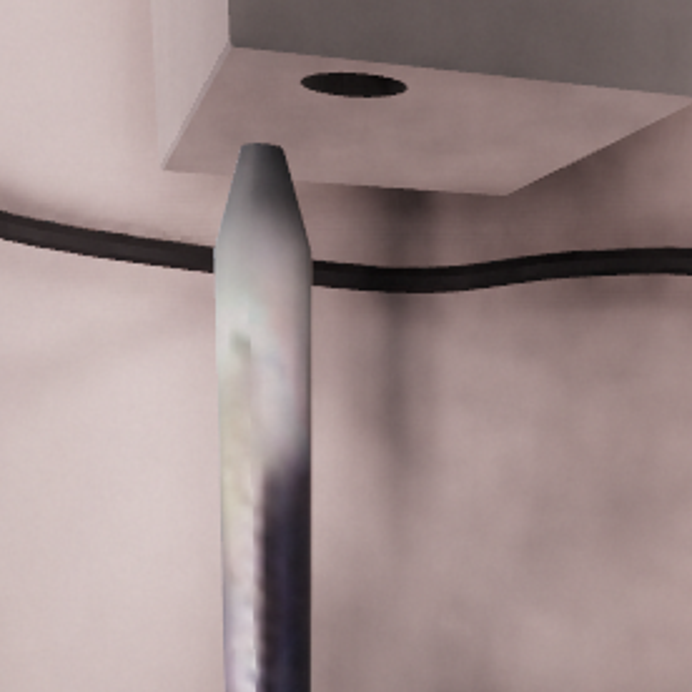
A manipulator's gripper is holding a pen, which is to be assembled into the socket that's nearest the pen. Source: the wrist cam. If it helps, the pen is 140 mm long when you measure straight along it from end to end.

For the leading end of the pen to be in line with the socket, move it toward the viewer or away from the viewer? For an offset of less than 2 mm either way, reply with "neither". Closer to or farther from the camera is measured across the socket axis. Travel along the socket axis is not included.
neither
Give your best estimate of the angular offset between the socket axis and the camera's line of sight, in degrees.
74
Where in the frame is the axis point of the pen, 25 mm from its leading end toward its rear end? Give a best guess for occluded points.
[265, 395]
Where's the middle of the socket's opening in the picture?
[354, 85]
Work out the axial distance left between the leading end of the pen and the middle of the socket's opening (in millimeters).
6
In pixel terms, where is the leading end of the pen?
[262, 148]
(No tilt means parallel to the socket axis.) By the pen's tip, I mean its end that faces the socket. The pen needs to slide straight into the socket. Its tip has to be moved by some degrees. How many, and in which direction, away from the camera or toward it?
6 degrees, toward the camera.
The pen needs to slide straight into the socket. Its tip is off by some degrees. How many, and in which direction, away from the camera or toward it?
6 degrees, away from the camera.
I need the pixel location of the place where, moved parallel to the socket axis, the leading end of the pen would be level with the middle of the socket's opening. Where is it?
[261, 84]
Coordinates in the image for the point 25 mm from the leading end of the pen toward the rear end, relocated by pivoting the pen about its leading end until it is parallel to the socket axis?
[267, 397]
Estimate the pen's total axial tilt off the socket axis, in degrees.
6
